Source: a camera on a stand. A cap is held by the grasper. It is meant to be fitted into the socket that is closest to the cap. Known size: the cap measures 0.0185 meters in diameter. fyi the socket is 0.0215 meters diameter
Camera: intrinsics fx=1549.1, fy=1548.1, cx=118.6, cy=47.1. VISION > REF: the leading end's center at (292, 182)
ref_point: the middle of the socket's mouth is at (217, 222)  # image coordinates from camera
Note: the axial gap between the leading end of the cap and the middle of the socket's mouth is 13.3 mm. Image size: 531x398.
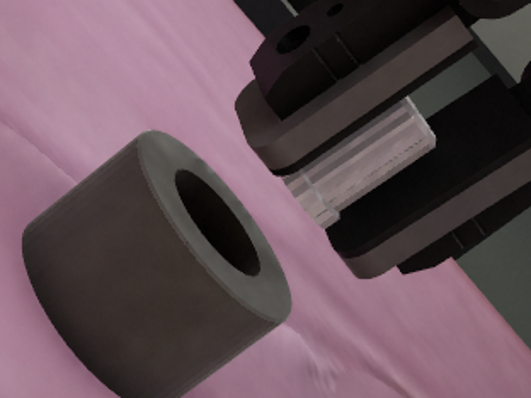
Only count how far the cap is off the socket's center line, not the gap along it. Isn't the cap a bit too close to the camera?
No
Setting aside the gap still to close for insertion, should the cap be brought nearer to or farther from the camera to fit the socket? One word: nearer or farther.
nearer
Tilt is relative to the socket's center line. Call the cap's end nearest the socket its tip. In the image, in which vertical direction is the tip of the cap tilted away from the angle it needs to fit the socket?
Up
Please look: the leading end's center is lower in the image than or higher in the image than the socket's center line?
Lower
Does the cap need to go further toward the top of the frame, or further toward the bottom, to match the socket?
Further toward the top
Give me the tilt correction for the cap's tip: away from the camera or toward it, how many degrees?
Away from the camera, 6°
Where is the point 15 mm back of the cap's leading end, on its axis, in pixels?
(367, 130)
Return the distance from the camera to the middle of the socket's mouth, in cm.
25.7 cm
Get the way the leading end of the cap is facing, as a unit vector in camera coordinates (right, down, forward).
[-0.80, 0.57, 0.16]
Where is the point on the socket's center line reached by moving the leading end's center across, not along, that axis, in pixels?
(279, 174)
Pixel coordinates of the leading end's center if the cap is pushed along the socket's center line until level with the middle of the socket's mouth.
(230, 229)
